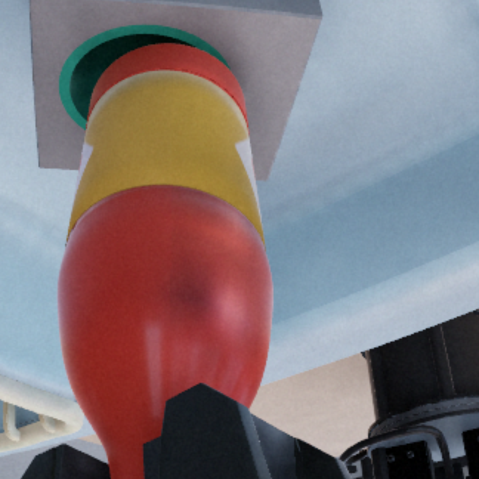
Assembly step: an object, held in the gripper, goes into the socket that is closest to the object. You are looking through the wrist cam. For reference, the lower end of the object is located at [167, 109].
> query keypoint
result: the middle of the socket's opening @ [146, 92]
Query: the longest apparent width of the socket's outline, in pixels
153
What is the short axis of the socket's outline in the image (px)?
108
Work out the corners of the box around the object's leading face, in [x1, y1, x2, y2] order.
[91, 40, 244, 170]
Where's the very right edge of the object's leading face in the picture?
[244, 111]
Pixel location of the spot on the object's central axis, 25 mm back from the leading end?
[166, 179]
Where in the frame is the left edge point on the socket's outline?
[69, 91]
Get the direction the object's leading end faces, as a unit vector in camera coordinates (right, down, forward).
[-0.06, -0.60, 0.80]
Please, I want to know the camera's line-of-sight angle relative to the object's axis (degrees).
31
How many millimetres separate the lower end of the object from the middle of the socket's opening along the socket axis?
5 mm
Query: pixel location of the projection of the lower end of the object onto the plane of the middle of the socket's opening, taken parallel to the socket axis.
[167, 91]
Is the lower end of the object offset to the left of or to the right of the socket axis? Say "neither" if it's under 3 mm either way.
Right
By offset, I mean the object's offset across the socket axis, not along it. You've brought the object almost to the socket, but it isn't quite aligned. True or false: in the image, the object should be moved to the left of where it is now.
True
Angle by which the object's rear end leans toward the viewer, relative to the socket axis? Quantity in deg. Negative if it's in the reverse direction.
15
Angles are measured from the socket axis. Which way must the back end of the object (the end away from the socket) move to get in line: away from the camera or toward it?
Away from the camera
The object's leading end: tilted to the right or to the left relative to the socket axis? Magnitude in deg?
1 deg right
